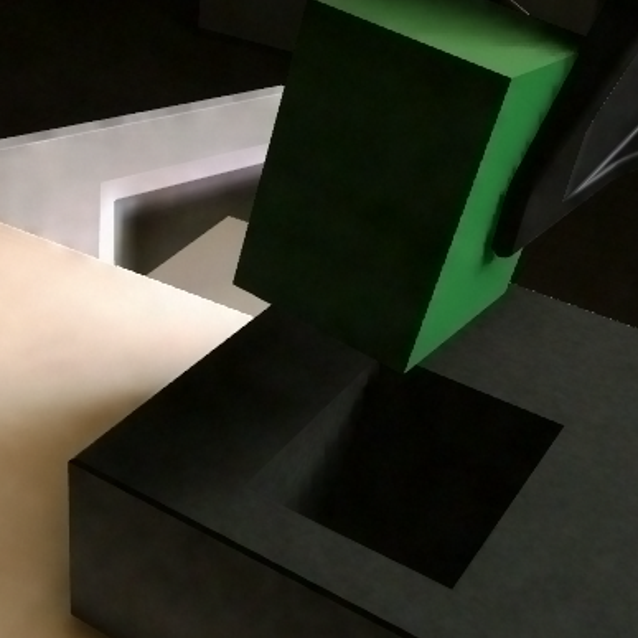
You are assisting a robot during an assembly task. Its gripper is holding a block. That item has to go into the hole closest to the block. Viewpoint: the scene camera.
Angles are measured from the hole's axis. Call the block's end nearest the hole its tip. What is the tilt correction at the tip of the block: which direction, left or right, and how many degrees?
Right, 8°
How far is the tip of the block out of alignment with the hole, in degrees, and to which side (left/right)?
8 degrees, left
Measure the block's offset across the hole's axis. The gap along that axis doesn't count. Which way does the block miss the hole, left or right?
left
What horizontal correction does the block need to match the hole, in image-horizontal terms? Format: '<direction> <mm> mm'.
right 8.9 mm
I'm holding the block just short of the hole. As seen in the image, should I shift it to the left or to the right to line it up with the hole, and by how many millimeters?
To the right, 8.9 mm
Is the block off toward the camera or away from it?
away
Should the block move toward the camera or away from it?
toward
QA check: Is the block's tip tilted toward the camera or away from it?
The tip is tilted 5° toward the camera.
